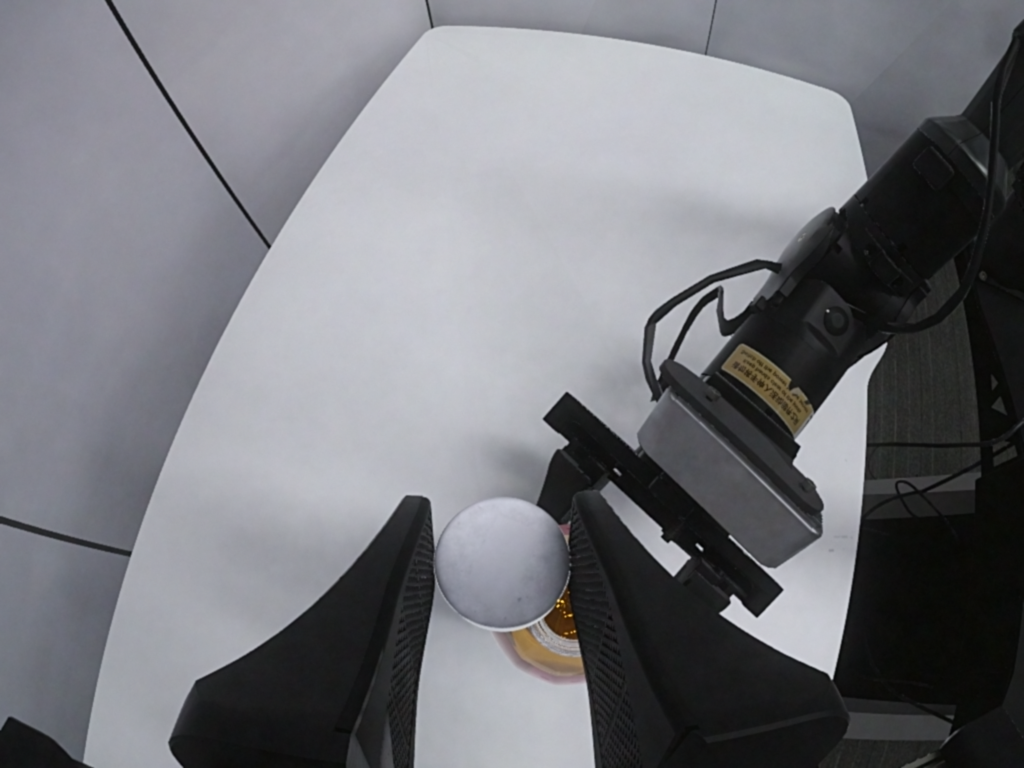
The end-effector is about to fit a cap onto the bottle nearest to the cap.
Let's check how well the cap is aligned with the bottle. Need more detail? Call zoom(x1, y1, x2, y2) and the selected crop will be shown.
zoom(300, 388, 680, 768)
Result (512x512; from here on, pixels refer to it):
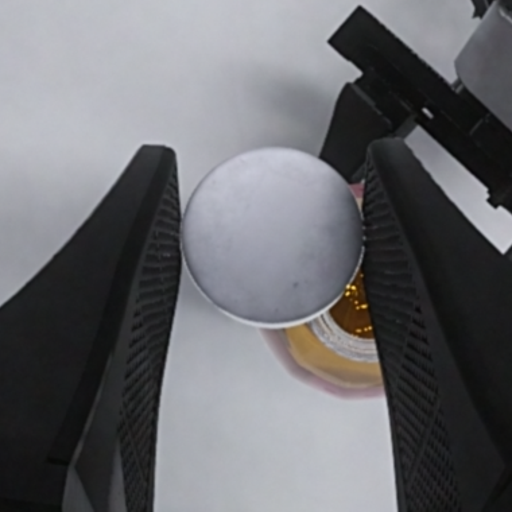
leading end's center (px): [273, 245]
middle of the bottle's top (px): [373, 298]
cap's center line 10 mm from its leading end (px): [272, 234]
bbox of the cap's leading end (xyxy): [189, 165, 357, 327]
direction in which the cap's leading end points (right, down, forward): [0.00, 0.50, 0.86]
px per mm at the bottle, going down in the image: 4.9

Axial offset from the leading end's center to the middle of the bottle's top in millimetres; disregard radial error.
Unclear from nearly end-on: about 13 to 28 mm. A look from the side would settle it.
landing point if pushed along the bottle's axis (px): [282, 249]
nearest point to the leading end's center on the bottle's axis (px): [377, 300]
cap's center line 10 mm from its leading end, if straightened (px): [267, 241]

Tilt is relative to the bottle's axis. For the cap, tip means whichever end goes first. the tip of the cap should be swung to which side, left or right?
right

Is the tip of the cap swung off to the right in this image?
No.

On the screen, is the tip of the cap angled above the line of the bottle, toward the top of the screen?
No

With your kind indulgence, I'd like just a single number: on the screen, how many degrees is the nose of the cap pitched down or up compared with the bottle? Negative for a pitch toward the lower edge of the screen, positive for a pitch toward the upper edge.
-7°

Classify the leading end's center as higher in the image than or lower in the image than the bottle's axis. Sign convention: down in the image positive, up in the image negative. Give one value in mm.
-10.3

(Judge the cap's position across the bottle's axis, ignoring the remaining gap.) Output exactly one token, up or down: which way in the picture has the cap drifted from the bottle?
up
